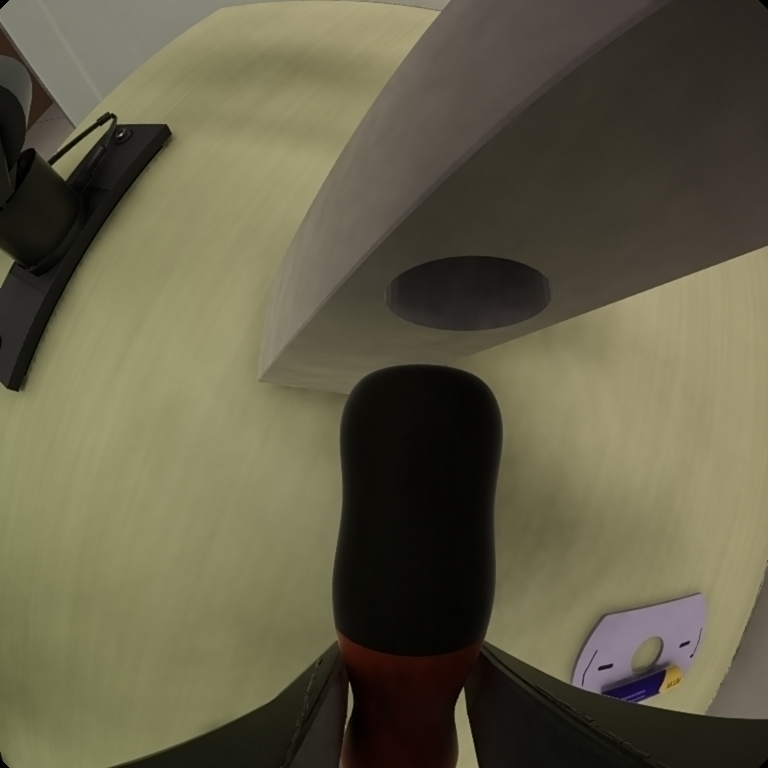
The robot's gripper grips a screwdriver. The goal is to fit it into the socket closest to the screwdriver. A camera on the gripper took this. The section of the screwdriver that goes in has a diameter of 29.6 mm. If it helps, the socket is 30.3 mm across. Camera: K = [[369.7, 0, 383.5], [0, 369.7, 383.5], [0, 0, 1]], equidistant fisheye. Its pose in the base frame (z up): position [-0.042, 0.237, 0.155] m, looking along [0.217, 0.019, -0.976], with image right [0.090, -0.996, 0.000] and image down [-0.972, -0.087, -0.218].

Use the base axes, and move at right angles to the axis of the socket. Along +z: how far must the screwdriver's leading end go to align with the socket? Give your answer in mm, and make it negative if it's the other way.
7.8
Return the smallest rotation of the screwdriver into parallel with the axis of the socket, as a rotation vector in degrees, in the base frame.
[0, 1, 1]
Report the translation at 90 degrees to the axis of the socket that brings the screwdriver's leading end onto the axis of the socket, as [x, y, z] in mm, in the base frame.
[0.4, -7.5, 7.8]
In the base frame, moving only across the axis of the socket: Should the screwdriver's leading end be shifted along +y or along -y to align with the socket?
-y
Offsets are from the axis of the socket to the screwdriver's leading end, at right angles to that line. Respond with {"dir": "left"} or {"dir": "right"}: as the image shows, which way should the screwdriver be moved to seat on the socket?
{"dir": "right"}
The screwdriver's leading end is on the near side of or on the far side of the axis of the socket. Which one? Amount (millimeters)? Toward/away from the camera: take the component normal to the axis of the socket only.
far side, 6.5 mm
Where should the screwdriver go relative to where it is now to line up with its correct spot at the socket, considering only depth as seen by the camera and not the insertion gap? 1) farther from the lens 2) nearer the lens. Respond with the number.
2
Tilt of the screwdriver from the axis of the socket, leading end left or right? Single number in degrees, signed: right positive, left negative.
0.9
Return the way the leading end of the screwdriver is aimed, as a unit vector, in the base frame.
[1.00, 0.04, 0.02]
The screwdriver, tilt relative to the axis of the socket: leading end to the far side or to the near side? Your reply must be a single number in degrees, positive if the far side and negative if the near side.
-1.3
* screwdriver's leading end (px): (423, 371)
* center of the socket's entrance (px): (469, 300)
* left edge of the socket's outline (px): (385, 302)
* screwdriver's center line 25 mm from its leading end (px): (418, 506)
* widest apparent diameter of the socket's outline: 168 px
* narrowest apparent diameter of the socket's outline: 75 px
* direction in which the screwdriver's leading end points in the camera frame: [0.05, -0.98, 0.19]
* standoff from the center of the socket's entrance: 11.4 mm
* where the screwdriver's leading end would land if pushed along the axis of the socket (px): (423, 315)
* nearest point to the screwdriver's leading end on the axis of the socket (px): (471, 361)
